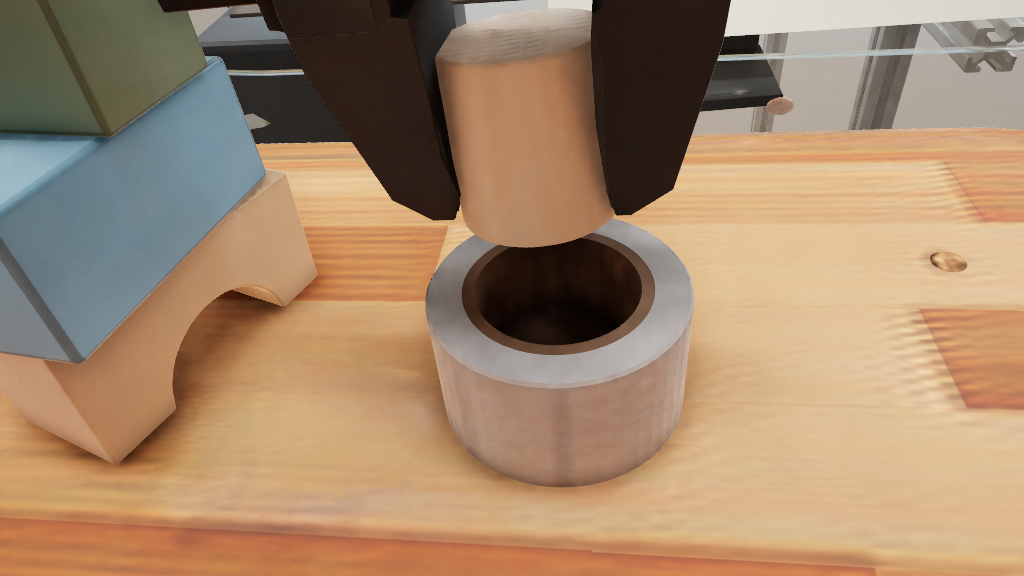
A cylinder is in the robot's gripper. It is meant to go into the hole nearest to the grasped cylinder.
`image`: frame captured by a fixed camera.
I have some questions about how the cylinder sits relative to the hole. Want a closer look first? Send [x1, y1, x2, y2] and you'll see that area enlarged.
[300, 0, 870, 570]
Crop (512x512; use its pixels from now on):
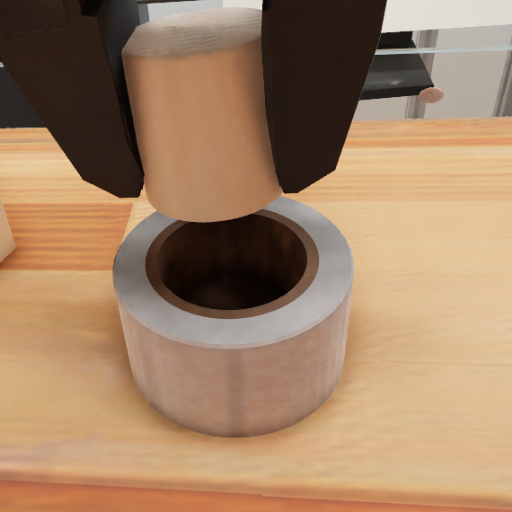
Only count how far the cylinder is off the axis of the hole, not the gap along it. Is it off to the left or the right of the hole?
left
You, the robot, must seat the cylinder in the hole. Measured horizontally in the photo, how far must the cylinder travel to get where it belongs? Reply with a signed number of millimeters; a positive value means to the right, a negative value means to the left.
+2.0 mm
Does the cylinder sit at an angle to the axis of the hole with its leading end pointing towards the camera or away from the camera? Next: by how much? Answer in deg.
towards, 5.3°
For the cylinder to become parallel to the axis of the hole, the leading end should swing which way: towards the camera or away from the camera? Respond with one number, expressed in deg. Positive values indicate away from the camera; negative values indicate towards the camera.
5.3
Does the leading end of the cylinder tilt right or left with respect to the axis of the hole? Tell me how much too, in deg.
right, 3.8°
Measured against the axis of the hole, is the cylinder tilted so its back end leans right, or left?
left
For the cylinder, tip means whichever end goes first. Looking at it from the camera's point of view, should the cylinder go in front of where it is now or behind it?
front
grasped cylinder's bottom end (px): x=217, y=185
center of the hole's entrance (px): x=231, y=256
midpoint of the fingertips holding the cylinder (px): x=214, y=153
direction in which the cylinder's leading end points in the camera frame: [0.14, 0.81, 0.56]
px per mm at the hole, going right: 5.0
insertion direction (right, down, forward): [0.08, 0.76, 0.64]
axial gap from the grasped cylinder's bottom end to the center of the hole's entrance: 11.6 mm
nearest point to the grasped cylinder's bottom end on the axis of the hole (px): x=228, y=209
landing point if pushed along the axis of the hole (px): x=219, y=231
